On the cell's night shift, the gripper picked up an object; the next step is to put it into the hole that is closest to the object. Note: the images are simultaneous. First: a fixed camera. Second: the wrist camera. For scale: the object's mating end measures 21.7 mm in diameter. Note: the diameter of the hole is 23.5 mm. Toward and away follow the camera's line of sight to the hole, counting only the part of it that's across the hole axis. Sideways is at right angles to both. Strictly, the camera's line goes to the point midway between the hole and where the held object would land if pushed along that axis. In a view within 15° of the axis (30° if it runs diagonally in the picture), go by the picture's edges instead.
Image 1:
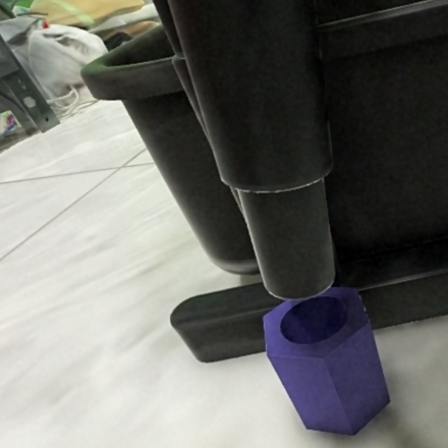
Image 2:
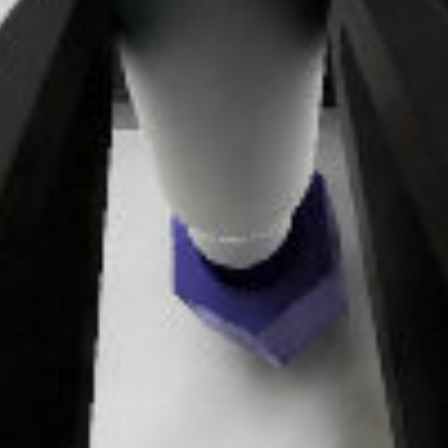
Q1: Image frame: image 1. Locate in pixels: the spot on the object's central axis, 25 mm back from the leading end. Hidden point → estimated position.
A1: (284, 202)
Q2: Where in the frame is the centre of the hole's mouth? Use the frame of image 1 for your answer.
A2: (314, 318)
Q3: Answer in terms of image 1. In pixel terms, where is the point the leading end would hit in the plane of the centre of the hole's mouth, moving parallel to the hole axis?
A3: (315, 318)
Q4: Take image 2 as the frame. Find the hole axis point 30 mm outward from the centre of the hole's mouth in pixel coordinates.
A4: (225, 189)
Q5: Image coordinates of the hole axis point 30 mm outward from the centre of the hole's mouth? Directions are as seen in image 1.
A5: (284, 241)
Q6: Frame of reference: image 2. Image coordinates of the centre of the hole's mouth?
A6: (249, 230)
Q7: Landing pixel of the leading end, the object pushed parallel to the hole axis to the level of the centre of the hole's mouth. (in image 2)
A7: (250, 231)
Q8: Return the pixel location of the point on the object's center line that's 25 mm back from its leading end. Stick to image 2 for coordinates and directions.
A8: (235, 170)
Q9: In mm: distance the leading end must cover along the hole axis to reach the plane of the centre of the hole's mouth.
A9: 16.0 mm
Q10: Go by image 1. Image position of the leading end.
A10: (300, 280)
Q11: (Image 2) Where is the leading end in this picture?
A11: (238, 210)
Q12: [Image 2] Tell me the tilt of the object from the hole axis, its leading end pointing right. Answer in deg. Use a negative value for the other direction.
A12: -7
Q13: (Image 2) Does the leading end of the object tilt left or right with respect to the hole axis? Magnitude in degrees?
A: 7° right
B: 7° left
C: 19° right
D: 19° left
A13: B
